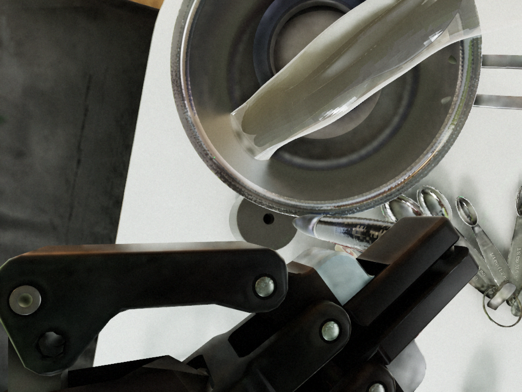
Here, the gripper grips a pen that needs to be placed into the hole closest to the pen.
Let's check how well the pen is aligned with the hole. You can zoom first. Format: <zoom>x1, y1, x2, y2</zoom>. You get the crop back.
<zoom>220, 180, 320, 280</zoom>
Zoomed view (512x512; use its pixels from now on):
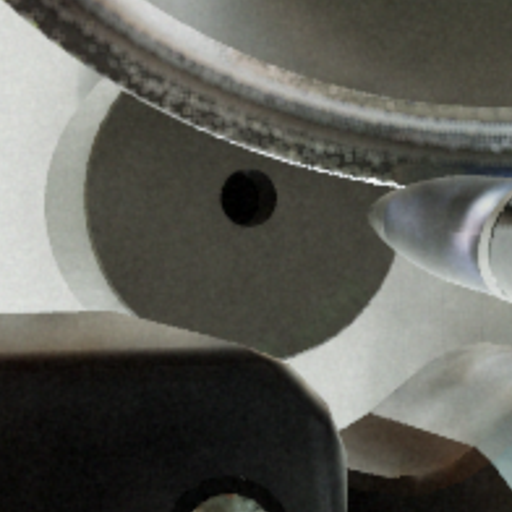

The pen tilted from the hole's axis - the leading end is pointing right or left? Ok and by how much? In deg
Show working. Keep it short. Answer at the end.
Leading end at (380, 214)
30 mm back along its center line: (466, 230)
If it were straight, that would be at (474, 207)
The difference has a component of 8.3 px left
At about 9.16 px/mm, that's 8.3 / 9.16 = 0.9 mm
Its tail end leans asin(0.9 / 30) = 2° that way, so its leading end points right
=> Right, 2 degrees

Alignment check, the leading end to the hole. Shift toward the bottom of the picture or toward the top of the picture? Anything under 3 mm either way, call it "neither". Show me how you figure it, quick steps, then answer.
Leading end at (380, 214), hole at (248, 197)
Gap along the axis ≈ 75.3 mm
Pushed straight in, it lands at (218, 226)
Its miss has a component of 28.6 px toward the bottom of the picture
Scale that way ≈ 6.66 px/mm
Offset = 28.6 / 6.66 = 4.3 mm
=> Up

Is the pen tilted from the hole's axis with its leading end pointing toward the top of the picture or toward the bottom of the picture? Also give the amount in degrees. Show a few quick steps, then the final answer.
Leading end at (380, 214)
30 mm back along its center line: (466, 230)
If it were straight, that would be at (474, 207)
The difference has a component of 22.6 px toward the bottom of the picture
At about 9.76 px/mm, that's 22.6 / 9.76 = 2.3 mm
Its tail end leans asin(2.3 / 30) = 4° that way, so its leading end points toward the top of the picture
=> Up, 4 degrees

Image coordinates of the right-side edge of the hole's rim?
(276, 197)

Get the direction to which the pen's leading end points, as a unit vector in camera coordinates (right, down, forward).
[-0.21, 0.01, 0.98]

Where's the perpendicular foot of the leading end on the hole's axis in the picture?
(418, 177)

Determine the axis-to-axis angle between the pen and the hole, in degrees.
5 degrees
